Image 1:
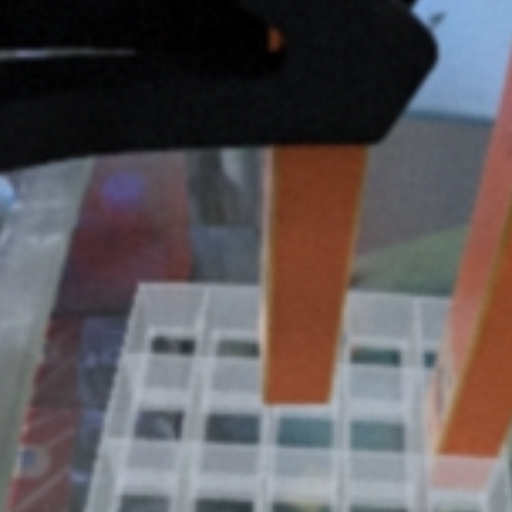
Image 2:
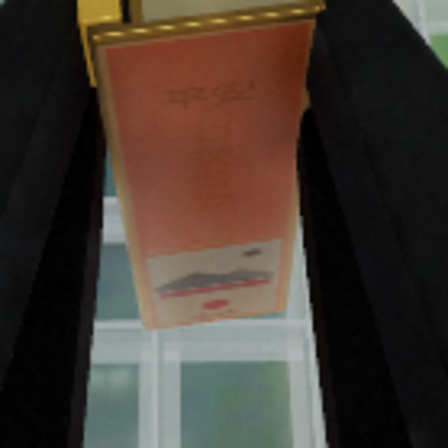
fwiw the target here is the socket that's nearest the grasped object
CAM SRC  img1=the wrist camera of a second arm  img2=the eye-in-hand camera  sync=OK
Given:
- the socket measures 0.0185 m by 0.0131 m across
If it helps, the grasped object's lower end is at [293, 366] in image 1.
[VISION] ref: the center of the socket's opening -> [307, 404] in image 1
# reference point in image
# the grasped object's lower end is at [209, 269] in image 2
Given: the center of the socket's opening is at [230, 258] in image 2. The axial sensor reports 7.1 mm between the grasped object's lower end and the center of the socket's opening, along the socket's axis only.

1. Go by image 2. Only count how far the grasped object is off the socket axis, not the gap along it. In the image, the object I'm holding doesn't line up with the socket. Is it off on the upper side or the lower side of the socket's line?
lower
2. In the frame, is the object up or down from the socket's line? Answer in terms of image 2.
It's down from the line in the frame.
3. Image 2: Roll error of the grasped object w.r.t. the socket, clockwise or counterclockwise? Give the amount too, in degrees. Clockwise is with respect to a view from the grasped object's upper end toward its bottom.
counterclockwise, 7°
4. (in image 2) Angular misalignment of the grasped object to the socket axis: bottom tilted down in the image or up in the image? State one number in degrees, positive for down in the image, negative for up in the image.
+1
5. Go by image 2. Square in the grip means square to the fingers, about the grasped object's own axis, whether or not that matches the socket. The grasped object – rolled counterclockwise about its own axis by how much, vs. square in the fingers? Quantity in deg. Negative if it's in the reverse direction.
+7
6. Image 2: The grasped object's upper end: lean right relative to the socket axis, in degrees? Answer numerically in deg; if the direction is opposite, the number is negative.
+1
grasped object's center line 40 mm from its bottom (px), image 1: [310, 174]
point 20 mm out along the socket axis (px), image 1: [313, 325]
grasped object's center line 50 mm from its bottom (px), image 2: [203, 112]
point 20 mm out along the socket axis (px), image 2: [228, 211]
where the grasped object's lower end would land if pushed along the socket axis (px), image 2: [211, 284]
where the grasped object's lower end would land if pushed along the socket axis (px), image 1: [292, 392]
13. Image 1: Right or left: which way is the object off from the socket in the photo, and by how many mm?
Left, 3 mm
